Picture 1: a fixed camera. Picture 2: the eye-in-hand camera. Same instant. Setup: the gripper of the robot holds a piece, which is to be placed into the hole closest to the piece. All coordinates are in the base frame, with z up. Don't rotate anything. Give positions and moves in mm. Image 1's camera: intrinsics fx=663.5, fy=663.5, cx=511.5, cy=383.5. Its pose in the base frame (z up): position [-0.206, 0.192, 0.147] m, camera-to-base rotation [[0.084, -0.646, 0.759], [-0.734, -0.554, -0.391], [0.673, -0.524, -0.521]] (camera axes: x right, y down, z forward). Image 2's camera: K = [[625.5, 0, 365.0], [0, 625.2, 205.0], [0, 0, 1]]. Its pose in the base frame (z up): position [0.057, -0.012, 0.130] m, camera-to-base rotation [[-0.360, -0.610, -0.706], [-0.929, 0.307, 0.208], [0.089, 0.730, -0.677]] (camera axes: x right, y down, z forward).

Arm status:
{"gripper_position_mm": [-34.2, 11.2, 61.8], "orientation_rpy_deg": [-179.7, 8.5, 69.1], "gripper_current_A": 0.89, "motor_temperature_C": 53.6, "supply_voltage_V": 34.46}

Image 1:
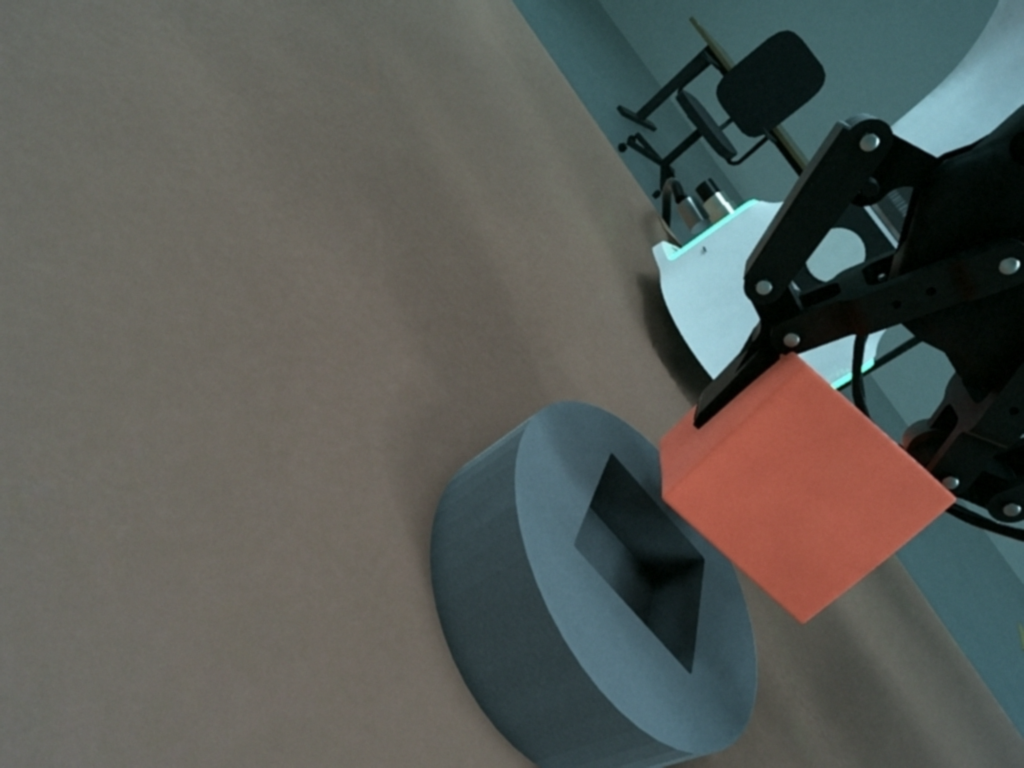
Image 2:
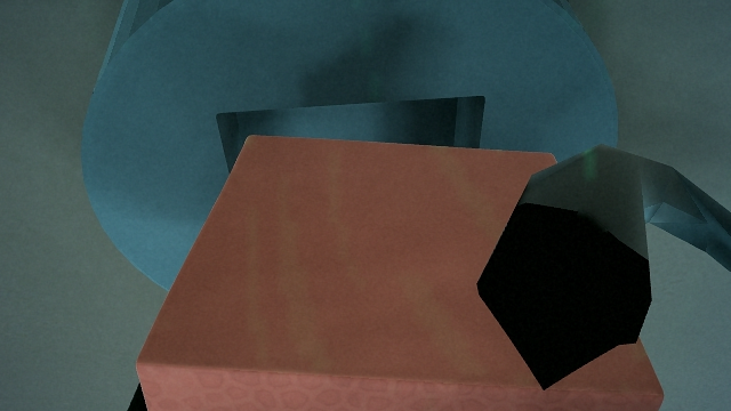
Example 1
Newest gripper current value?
0.89 A
